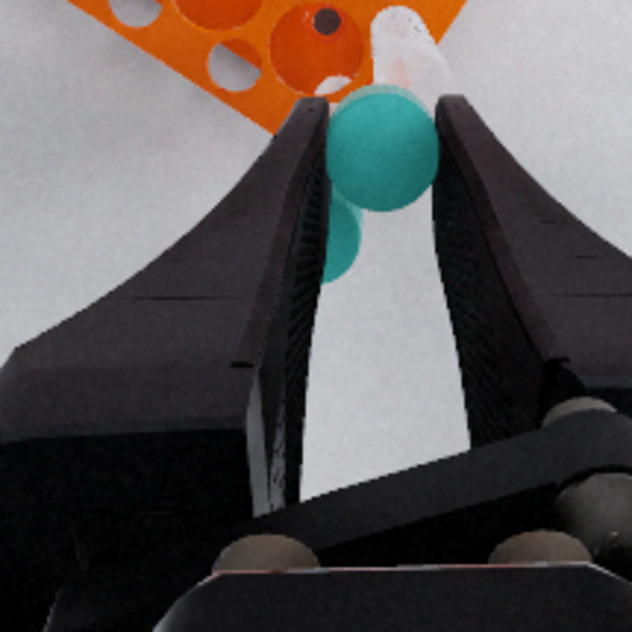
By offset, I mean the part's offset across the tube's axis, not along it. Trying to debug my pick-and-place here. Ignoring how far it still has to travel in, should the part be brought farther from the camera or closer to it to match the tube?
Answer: Closer
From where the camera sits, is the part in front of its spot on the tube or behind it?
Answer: behind
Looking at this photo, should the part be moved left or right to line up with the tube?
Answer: It should be moved right.
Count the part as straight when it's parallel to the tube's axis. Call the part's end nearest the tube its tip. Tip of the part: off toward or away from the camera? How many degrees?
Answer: Away, 9°
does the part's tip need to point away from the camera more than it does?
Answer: no
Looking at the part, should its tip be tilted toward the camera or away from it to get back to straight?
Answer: toward
